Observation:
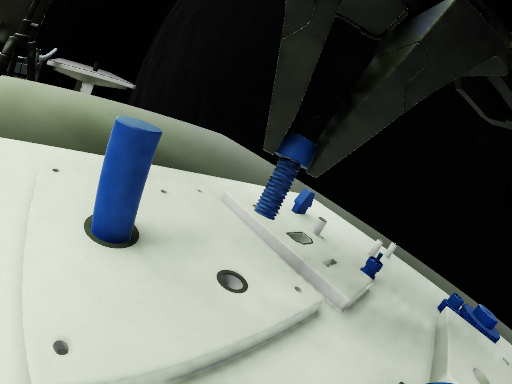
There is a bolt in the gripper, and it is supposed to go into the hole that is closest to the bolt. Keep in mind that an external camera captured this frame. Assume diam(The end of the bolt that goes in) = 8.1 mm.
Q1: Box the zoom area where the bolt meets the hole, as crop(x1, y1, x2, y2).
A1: crop(170, 130, 370, 330)
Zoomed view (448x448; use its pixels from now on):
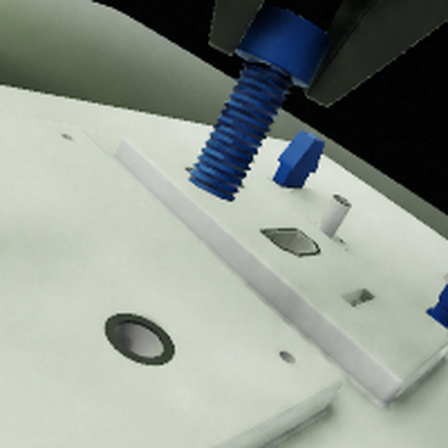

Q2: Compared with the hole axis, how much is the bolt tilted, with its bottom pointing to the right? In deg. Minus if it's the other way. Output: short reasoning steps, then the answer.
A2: Bottom at [210, 189]
20 mm back along its center line: [270, 71]
If it were straight, that would be at [270, 70]
The difference has a component of 0.0 px to the right
At about 6.82 px/mm, that's 0.0 / 6.82 = 0.0 mm
Its top leans asin(0.0 / 20) = 0° that way
Answer: 0

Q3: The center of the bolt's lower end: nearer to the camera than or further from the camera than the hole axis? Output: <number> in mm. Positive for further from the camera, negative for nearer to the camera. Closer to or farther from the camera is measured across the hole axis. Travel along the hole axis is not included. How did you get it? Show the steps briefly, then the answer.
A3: Bottom at [210, 189], hole at [140, 338]
Gap along the axis ≈ 28.0 mm
Pushed straight in, it lands at [138, 325]
Its miss has a component of 10.4 px further from the camera
Scale that way ≈ 3.37 px/mm
Offset = 10.4 / 3.37 = 3.1 mm
Answer: 3.1

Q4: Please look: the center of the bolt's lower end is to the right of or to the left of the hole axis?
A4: left

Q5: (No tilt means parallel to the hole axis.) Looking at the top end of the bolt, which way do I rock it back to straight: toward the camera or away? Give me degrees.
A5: Toward the camera, 11°

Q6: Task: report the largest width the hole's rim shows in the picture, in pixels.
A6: 52

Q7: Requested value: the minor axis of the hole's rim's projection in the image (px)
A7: 30

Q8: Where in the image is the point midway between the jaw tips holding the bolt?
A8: [267, 70]

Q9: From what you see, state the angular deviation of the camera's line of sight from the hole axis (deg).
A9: 54

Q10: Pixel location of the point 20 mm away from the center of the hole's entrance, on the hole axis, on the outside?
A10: [190, 243]

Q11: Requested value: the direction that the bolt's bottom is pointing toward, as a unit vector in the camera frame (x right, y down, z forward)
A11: [-0.45, 0.89, 0.07]

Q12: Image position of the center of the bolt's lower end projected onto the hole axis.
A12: [214, 199]
